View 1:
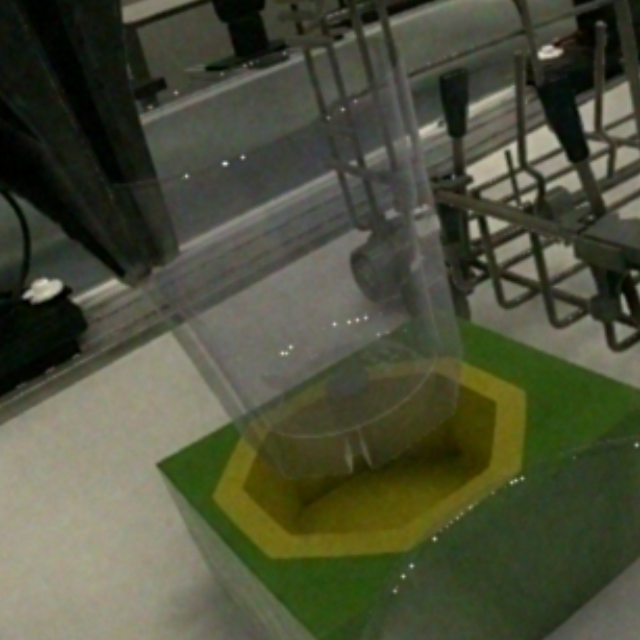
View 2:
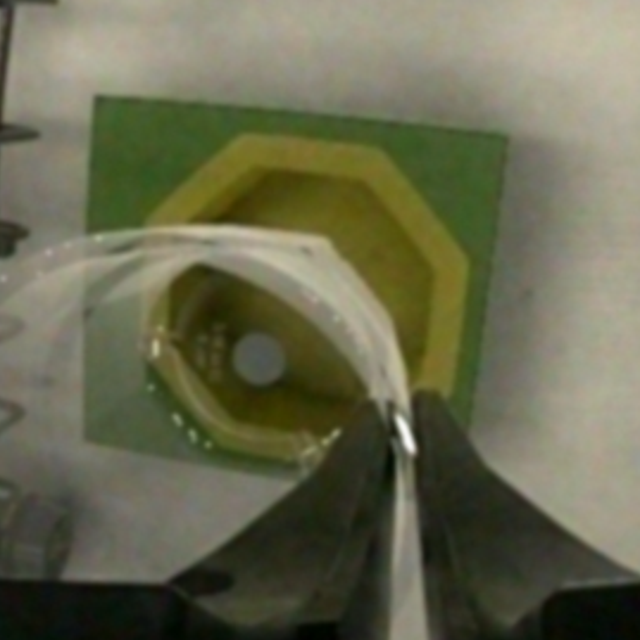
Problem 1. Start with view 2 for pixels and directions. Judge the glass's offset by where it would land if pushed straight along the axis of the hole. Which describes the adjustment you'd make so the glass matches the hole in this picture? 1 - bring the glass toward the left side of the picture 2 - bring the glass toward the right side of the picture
2

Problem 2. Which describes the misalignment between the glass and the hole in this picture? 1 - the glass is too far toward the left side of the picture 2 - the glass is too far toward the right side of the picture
1

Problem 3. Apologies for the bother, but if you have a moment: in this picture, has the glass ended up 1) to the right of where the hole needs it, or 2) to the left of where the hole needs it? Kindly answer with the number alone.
2

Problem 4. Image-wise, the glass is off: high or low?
Low

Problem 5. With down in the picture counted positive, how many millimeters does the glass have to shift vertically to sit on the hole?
-9.9 mm

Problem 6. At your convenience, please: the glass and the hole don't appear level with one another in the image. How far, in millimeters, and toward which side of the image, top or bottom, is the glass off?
Toward the bottom, 9.9 mm

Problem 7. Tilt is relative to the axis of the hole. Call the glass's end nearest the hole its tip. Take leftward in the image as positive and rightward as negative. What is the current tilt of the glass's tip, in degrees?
5.1°

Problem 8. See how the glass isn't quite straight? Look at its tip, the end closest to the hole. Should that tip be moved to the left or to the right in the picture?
Right

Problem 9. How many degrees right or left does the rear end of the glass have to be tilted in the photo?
5.1° left.
